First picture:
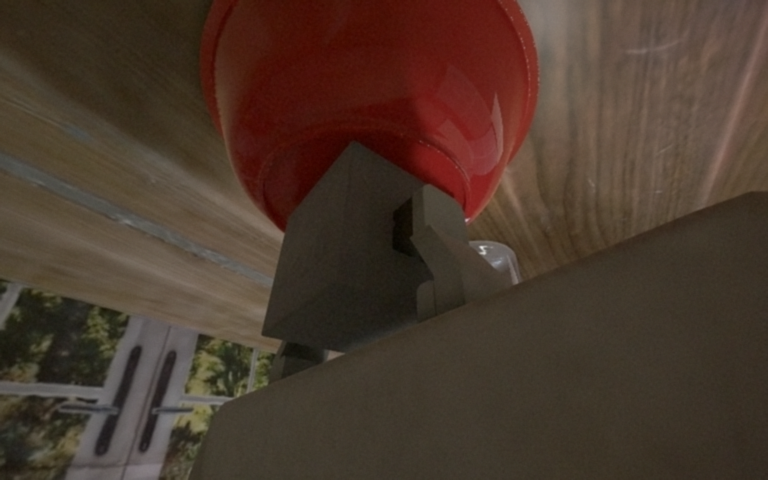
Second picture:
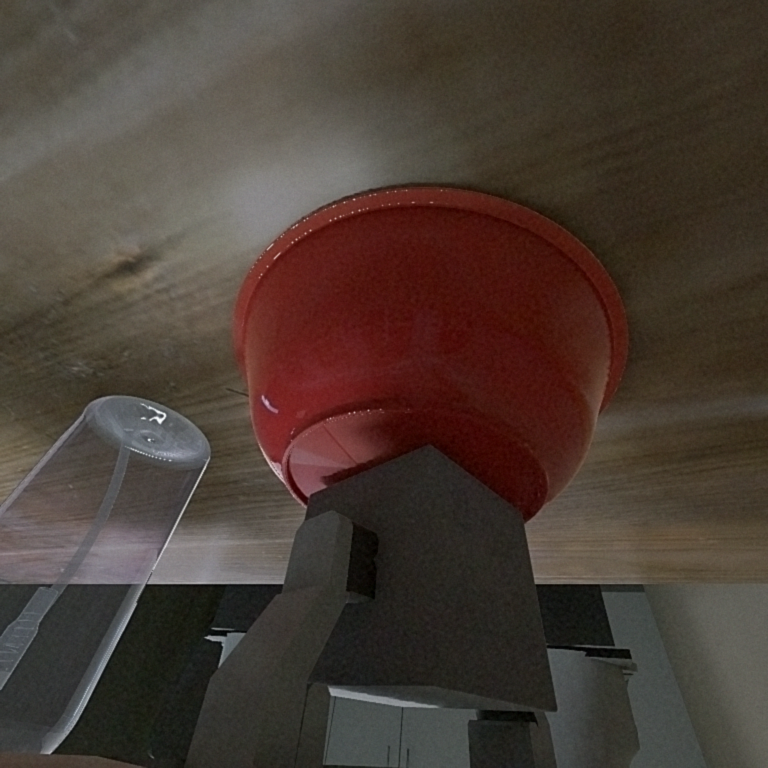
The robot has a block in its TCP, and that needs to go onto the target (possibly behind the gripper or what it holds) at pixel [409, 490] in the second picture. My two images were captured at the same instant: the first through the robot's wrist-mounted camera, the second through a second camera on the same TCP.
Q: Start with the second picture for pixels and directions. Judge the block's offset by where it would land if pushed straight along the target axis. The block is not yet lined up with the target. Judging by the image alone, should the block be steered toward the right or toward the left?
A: Toward the left
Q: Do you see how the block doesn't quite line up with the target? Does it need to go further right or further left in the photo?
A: It needs to go further left.
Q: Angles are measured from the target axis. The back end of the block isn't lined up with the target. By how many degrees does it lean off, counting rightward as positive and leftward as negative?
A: +3°
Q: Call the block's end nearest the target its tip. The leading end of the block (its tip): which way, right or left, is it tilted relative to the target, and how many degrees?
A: Left, 3°
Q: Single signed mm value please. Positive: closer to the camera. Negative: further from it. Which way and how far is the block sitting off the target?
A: -4
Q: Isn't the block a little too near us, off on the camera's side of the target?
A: No
